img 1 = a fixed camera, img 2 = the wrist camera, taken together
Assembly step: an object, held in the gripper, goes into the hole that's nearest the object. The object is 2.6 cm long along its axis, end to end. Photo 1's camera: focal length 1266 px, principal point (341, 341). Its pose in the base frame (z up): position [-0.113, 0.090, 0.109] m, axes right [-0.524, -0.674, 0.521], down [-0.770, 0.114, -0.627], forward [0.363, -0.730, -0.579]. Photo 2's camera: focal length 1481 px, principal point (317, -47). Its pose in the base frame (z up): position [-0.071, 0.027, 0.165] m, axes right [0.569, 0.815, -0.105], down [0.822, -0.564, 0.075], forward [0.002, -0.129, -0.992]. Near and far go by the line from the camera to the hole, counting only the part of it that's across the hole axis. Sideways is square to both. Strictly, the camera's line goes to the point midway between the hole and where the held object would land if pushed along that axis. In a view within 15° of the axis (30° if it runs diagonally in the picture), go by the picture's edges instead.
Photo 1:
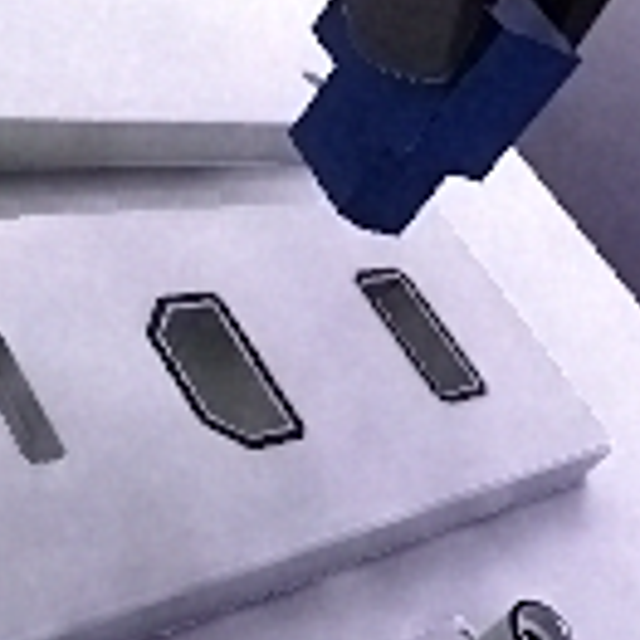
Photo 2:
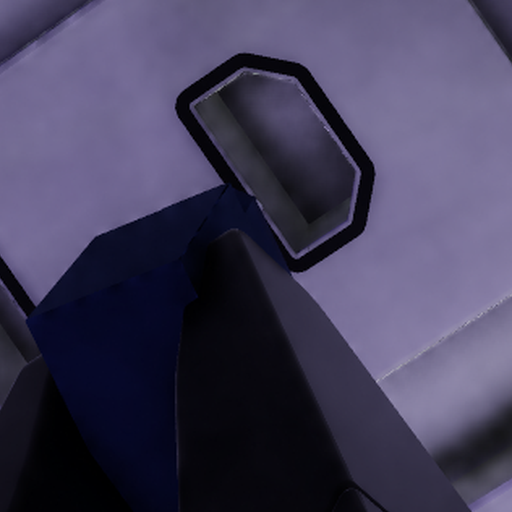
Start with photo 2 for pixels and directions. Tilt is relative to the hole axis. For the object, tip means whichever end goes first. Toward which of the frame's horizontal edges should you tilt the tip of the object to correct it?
Toward the bottom edge
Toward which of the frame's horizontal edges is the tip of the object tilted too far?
Toward the top edge
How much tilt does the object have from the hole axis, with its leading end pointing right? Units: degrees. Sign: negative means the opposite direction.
3
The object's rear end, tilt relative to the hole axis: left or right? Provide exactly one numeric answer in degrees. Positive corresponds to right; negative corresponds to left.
-3
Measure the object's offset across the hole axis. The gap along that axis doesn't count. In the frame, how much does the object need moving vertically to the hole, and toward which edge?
5.1 mm, toward the top edge
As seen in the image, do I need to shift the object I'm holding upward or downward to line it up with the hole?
upward
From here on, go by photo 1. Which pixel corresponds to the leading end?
(338, 178)
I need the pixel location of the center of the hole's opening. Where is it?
(219, 368)
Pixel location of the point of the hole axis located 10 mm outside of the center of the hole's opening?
(260, 313)
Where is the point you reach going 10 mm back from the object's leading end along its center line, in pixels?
(392, 106)
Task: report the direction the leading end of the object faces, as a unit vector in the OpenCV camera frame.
[-0.55, 0.67, 0.49]
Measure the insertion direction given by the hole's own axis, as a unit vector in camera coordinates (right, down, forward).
[-0.52, 0.63, 0.58]
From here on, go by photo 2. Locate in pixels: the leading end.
(244, 278)
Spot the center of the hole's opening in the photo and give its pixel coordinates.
(284, 153)
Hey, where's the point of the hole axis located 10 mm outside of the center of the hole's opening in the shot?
(271, 175)
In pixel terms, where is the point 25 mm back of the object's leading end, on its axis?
(171, 417)
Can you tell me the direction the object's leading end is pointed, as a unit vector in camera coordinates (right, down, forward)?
[0.15, -0.17, 0.97]
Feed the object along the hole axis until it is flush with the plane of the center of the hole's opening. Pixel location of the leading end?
(284, 202)
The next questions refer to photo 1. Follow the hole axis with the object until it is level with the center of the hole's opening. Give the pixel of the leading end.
(220, 338)
